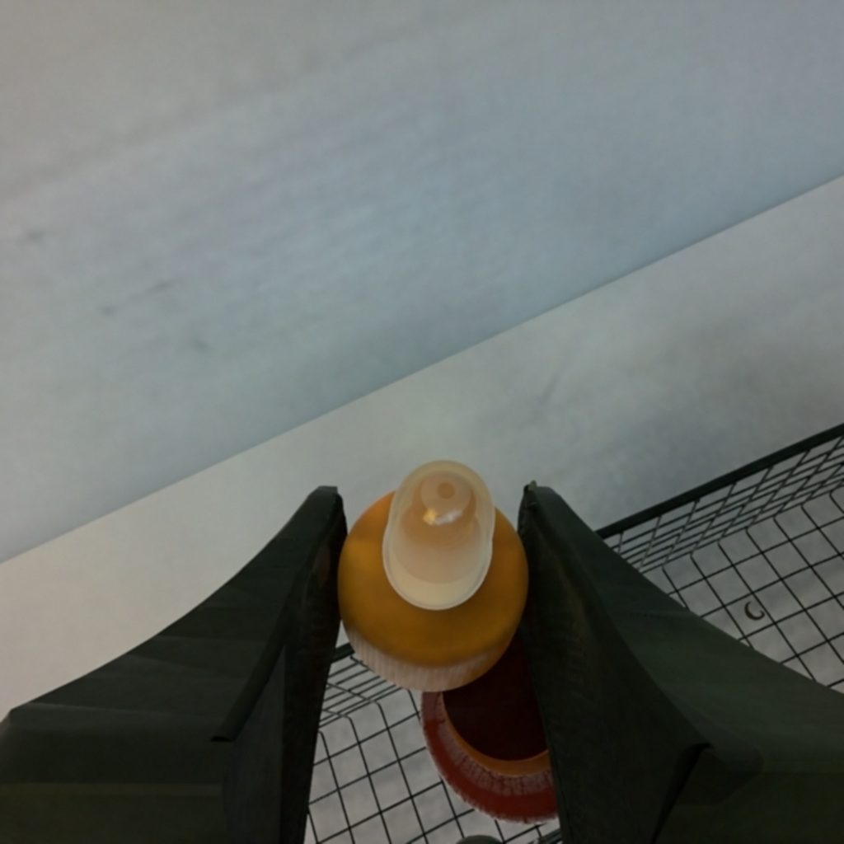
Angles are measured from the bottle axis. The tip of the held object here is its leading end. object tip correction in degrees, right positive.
12

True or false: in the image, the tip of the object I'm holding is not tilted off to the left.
False

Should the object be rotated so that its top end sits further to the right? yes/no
no

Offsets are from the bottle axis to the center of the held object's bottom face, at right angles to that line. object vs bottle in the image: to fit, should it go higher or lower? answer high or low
low

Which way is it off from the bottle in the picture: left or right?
Left

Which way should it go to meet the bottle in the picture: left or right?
Right

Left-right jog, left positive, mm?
-12.3 mm
